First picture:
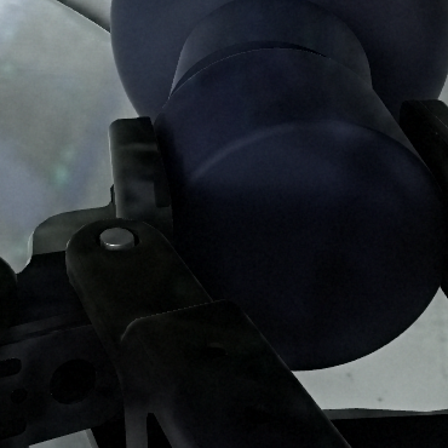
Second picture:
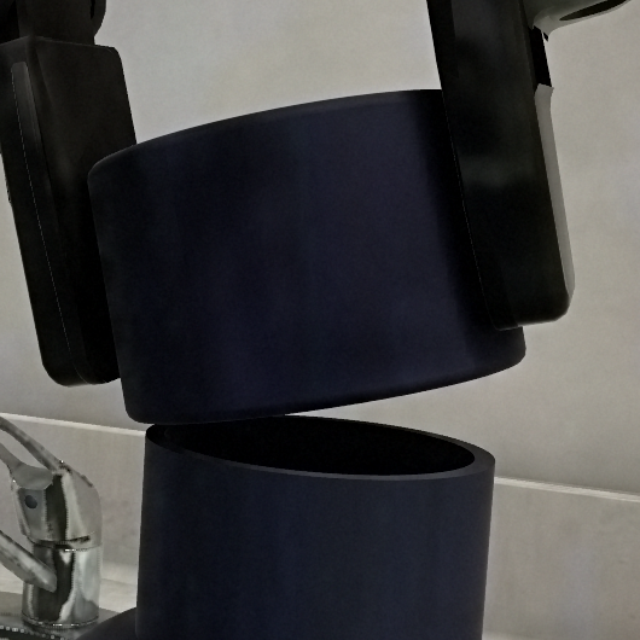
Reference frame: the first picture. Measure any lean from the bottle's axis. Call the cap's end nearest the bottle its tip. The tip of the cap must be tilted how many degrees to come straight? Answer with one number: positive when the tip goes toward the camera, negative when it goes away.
+3°
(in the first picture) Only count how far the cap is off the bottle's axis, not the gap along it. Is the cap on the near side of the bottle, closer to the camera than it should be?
No
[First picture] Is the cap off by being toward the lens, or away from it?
Away from the lens, 1.7 mm.
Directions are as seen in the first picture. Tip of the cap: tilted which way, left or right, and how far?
13° to the left
